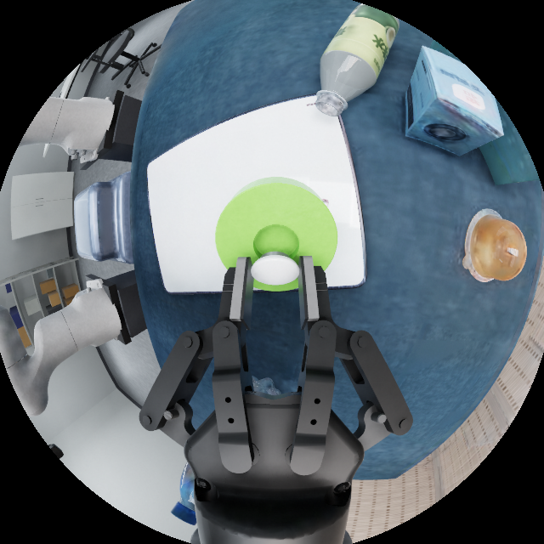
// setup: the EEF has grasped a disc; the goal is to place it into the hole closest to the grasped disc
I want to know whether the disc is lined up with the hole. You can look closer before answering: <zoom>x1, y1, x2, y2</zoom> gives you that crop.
<zoom>220, 210, 320, 310</zoom>
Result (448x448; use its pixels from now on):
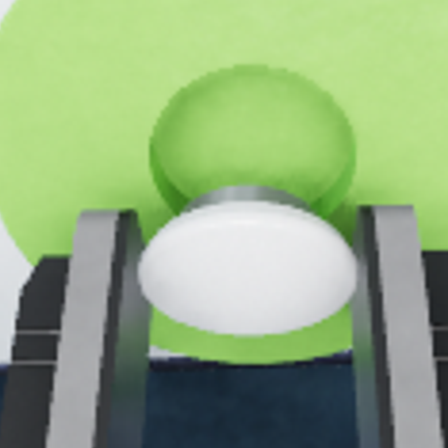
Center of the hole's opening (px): [252, 159]
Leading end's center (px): [248, 228]
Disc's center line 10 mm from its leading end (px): [248, 291]
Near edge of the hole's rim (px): [254, 65]
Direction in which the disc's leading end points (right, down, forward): [0.01, -0.85, 0.52]
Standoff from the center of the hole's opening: 19 mm
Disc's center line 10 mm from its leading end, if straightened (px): [247, 272]
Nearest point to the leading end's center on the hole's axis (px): [251, 230]
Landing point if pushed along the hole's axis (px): [250, 157]
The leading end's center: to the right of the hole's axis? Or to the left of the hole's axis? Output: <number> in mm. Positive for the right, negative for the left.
0
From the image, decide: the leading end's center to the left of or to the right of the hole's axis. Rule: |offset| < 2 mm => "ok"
ok
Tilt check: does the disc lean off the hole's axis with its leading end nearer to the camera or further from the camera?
Nearer
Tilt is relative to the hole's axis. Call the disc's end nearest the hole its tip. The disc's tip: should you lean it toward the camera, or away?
away
